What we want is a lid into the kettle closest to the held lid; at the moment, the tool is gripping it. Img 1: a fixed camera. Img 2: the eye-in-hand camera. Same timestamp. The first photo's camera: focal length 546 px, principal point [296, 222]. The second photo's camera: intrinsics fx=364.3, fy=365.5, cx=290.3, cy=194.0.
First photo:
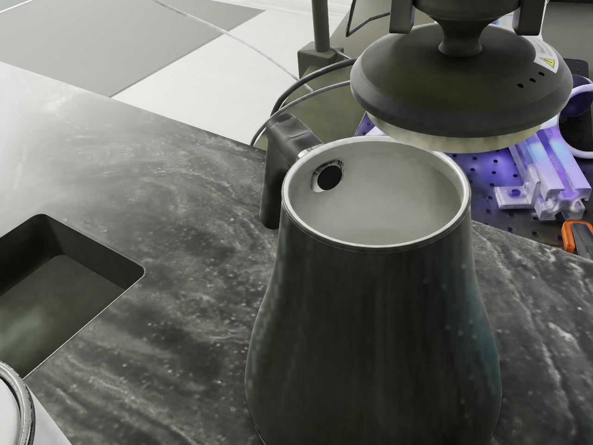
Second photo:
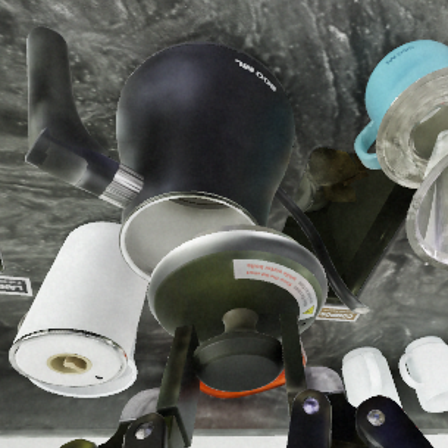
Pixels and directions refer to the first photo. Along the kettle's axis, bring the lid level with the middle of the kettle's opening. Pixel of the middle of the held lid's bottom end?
[444, 174]
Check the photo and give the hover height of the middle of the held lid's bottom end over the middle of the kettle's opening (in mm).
34 mm
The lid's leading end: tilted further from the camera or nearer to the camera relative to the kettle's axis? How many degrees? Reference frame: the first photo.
Further, 0.2°
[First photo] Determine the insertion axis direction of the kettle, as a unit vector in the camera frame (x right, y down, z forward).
[0.07, 0.75, 0.65]
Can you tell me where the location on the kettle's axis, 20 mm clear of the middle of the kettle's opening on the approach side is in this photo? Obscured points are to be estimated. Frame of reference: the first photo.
[375, 145]
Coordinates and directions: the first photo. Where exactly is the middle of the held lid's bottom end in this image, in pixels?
[453, 104]
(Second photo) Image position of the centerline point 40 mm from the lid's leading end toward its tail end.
[240, 355]
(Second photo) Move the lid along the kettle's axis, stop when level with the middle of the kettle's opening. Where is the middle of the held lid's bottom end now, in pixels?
[240, 228]
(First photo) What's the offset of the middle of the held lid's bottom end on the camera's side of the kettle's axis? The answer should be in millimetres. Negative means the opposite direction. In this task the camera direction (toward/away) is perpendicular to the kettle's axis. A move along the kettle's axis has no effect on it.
-10
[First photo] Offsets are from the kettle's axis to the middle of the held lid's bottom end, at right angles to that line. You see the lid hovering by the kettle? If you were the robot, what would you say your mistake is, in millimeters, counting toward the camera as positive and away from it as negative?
-10 mm
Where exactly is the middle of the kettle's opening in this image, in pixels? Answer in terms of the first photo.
[374, 184]
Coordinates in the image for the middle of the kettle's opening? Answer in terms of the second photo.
[193, 249]
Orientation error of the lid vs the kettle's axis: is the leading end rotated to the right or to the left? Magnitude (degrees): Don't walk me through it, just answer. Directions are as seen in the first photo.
Right, 0.3°
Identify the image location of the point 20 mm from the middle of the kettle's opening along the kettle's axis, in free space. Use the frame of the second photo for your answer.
[190, 276]
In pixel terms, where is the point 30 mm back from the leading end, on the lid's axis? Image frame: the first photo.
[462, 30]
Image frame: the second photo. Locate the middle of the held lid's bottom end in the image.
[240, 276]
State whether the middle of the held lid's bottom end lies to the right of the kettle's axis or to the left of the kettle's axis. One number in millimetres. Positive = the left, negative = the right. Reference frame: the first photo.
-29
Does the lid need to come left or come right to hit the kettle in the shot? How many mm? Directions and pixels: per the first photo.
Left, 29 mm
